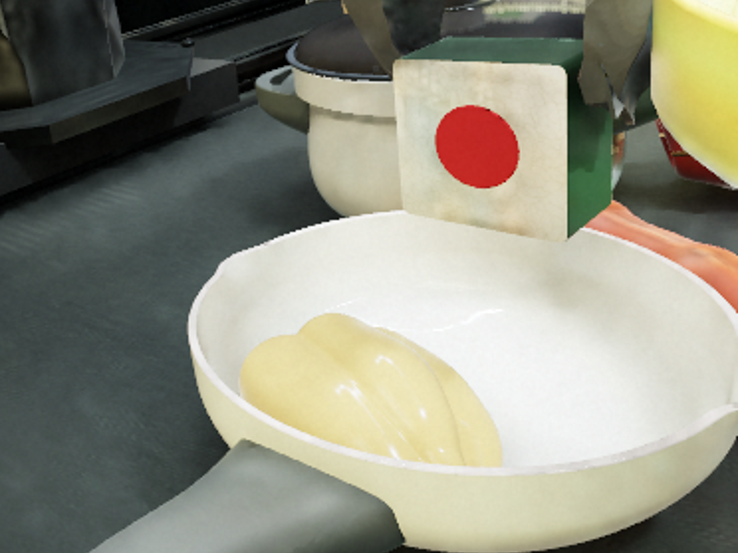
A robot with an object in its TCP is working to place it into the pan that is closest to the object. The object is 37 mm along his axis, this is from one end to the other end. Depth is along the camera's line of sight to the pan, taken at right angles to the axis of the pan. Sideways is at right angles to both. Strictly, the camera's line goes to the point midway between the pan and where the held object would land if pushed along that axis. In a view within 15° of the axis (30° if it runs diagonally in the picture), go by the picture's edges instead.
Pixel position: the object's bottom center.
(502,211)
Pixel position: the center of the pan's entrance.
(437,310)
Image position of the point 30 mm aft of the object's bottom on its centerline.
(498,80)
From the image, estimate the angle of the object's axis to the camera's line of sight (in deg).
67°
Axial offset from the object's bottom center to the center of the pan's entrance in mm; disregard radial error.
22.5 mm
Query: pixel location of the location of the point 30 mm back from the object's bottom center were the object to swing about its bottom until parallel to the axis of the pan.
(499,81)
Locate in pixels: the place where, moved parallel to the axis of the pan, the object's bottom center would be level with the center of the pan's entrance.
(505,300)
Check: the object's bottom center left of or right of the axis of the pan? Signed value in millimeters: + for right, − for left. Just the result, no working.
+14.5
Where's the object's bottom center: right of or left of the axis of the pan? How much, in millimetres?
right, 14.5 mm
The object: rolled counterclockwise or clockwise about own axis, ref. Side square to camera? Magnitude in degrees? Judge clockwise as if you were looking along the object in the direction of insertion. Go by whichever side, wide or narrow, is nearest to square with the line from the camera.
clockwise, 27°
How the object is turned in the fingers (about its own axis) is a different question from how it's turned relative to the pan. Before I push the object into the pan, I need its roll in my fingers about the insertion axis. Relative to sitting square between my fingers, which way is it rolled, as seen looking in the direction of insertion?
Counterclockwise
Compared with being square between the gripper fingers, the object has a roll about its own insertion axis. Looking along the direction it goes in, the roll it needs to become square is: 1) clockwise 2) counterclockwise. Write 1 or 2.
1
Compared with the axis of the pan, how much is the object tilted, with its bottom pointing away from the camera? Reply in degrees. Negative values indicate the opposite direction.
0
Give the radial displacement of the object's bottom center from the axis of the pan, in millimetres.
15.5 mm
